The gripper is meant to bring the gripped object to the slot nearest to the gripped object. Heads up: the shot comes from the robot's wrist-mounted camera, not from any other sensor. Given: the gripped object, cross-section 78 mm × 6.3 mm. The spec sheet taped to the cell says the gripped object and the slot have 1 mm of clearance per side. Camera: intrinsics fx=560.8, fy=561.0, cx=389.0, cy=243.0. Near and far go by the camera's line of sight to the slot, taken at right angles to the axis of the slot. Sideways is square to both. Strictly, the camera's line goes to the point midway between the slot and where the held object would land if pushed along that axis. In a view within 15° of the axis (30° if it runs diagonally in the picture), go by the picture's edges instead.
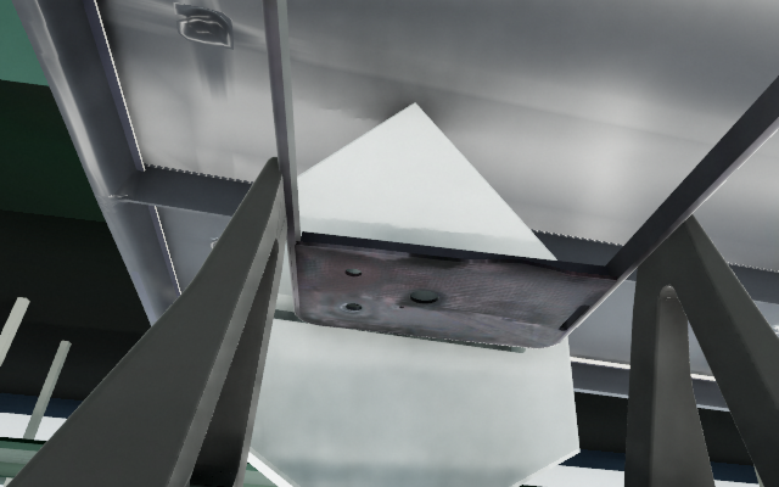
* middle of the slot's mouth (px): [401, 323]
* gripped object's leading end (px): [426, 328]
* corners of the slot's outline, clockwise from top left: [272, 292], [524, 329], [526, 354], [267, 317]
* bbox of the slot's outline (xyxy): [267, 292, 526, 354]
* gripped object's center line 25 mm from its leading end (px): [441, 292]
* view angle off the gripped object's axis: 24°
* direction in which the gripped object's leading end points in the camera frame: [-0.10, 0.51, 0.85]
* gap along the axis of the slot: 4 mm
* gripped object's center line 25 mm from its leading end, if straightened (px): [449, 292]
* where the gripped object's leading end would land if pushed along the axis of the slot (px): [422, 333]
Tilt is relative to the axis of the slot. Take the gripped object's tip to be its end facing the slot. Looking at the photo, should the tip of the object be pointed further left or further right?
It should be pointed further left.
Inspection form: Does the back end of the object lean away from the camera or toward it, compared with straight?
The back end leans 3° toward the camera.
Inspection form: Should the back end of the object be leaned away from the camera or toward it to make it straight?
The back end should be leaned 3° away from the camera.
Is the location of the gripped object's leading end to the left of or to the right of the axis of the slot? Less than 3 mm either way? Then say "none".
right
